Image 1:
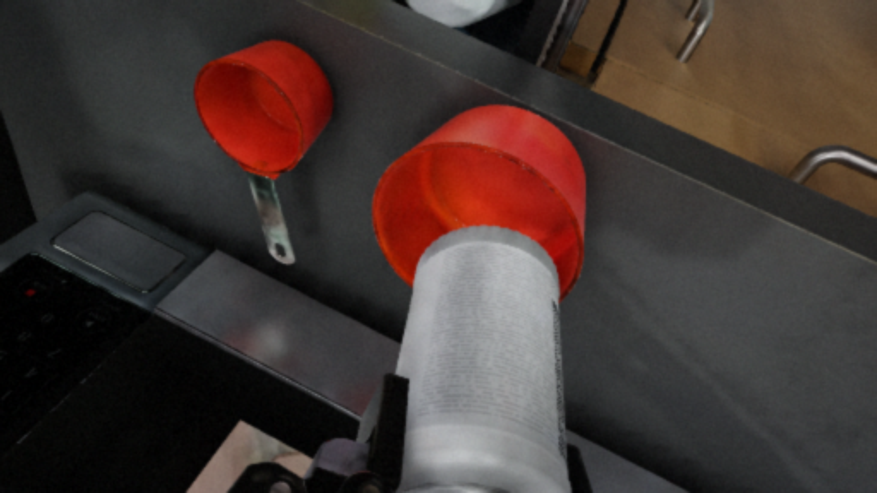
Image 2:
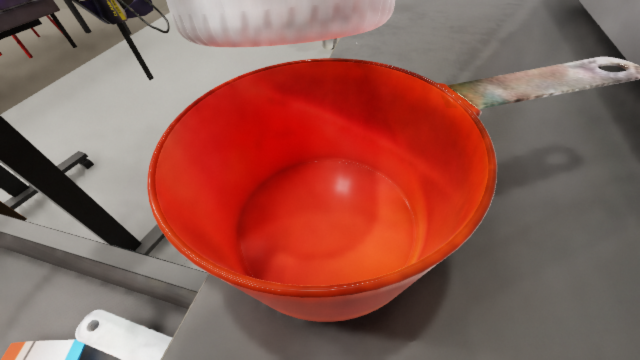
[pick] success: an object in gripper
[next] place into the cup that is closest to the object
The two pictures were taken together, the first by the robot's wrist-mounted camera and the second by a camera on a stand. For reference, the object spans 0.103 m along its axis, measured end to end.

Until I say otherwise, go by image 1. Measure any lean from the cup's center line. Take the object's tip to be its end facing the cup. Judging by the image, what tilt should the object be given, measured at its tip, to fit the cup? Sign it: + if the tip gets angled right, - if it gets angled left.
13°
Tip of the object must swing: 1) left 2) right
2
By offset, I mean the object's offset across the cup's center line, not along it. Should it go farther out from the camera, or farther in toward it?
Farther out from the camera, 9.5 mm.
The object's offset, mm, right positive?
11.3 mm
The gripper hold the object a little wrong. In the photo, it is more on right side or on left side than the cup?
Right side
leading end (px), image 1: (486, 275)
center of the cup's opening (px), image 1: (471, 242)
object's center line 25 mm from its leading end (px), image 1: (482, 325)
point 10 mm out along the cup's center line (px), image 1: (463, 256)
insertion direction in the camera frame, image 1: [0.36, -0.60, 0.71]
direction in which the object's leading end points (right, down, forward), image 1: [0.12, -0.64, 0.76]
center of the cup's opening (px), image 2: (317, 133)
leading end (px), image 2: (288, 30)
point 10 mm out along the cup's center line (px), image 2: (314, 103)
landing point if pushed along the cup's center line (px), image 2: (299, 107)
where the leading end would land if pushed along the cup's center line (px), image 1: (503, 238)
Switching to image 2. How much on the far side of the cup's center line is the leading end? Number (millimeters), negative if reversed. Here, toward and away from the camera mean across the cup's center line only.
14.2
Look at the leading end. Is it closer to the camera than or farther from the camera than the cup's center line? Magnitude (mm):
14.2 mm farther
